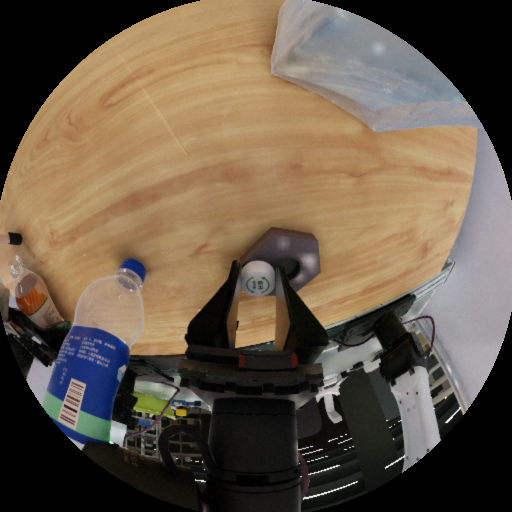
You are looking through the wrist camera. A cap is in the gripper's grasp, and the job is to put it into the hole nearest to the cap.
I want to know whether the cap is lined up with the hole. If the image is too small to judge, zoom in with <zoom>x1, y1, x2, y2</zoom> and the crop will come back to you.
<zoom>180, 190, 350, 360</zoom>
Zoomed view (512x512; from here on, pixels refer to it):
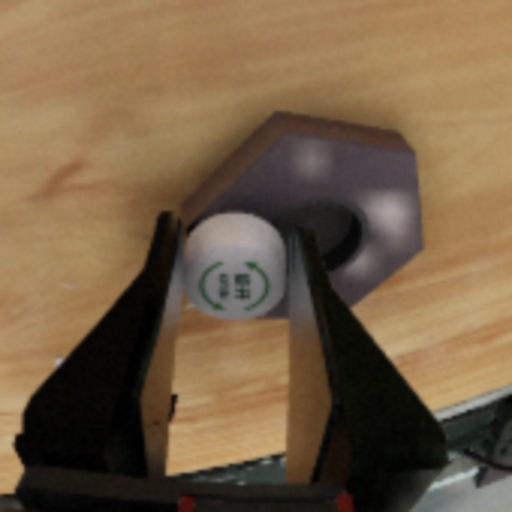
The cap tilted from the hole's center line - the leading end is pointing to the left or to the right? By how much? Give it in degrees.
Right, 8°
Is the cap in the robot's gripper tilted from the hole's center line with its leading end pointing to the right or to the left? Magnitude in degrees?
Right, 8°
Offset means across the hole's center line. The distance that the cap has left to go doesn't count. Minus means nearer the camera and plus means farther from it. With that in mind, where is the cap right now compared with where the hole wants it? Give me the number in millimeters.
-10 mm
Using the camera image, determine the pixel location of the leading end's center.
(234, 253)
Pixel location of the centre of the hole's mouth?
(315, 242)
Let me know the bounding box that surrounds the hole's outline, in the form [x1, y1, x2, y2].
[268, 202, 361, 277]
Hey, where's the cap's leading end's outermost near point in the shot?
(220, 213)
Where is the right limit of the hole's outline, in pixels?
(361, 226)
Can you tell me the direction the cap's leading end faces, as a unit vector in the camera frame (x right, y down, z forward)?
[0.02, -0.54, 0.84]
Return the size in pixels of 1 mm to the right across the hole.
3.1
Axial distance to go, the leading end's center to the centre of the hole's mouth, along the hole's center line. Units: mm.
4 mm
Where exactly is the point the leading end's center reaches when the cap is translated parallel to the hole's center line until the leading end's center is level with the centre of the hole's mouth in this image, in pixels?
(232, 245)
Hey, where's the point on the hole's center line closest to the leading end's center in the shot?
(319, 250)
